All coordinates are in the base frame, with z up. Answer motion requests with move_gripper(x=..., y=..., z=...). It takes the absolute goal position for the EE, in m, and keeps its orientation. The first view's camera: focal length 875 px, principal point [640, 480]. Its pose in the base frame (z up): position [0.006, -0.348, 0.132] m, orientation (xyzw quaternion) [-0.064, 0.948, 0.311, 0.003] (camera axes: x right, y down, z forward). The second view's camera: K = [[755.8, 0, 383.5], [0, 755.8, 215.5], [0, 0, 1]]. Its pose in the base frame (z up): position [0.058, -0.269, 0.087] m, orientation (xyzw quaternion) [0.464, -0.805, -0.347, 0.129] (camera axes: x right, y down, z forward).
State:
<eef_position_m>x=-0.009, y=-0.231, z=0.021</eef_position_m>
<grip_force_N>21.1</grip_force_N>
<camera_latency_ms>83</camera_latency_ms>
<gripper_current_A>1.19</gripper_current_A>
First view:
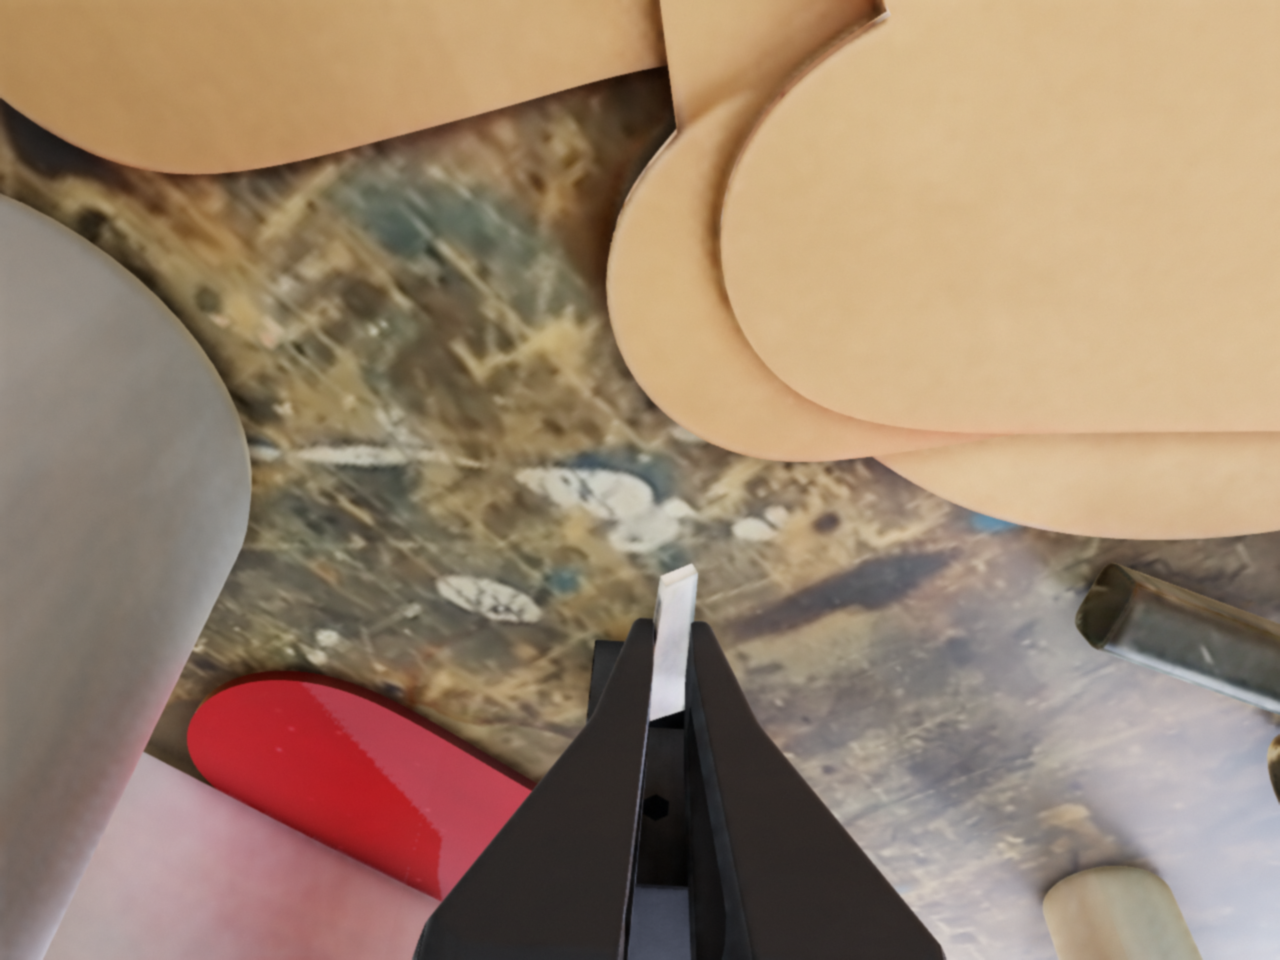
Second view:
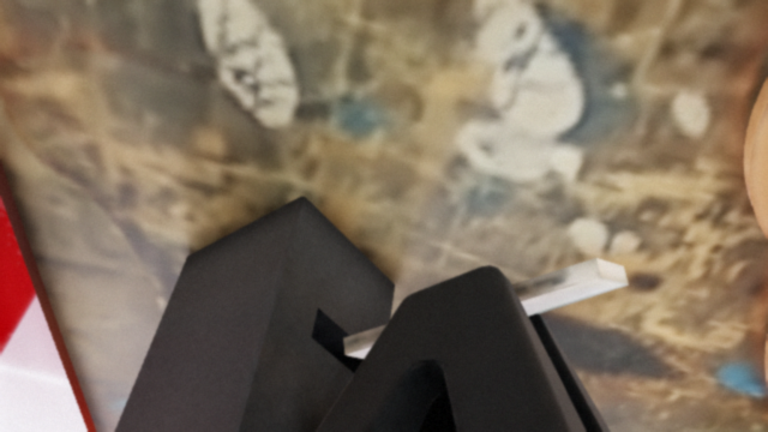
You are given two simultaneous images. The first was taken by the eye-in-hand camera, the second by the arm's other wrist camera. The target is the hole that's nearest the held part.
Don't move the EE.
move_gripper(x=-0.009, y=-0.231, z=0.021)
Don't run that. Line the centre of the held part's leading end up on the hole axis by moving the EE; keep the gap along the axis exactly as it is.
move_gripper(x=-0.008, y=-0.231, z=0.019)
